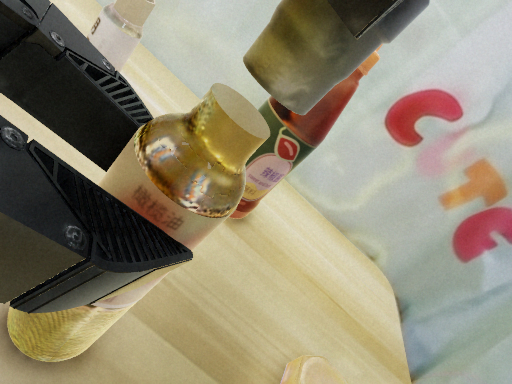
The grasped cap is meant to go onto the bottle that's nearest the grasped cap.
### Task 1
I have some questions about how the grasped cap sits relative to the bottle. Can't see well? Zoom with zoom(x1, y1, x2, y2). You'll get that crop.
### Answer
zoom(150, 0, 360, 210)
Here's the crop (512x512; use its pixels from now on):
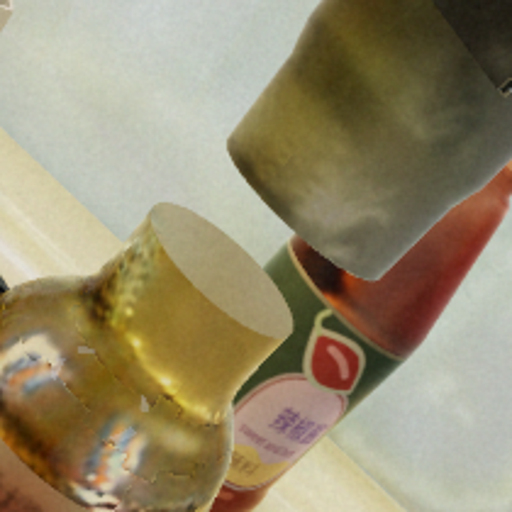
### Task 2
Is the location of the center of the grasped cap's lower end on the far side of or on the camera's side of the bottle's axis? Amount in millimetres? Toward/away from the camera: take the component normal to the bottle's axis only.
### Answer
far side, 2.2 mm
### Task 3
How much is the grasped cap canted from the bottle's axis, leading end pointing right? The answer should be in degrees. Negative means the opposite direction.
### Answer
1.3
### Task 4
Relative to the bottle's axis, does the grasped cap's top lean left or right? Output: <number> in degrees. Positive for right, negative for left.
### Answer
-1.3
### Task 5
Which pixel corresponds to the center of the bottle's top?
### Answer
(225, 269)
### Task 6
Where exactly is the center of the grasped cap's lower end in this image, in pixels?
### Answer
(304, 210)
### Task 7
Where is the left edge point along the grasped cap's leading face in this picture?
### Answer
(226, 137)
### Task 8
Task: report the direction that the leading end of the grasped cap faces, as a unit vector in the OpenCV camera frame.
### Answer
[-0.64, 0.63, 0.44]
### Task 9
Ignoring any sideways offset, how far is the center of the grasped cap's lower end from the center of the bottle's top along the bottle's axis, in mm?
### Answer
12.5 mm
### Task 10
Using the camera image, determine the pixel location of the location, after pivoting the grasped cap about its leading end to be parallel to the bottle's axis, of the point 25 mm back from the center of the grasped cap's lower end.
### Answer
(448, 51)
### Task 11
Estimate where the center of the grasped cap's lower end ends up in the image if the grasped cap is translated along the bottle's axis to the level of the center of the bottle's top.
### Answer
(242, 278)
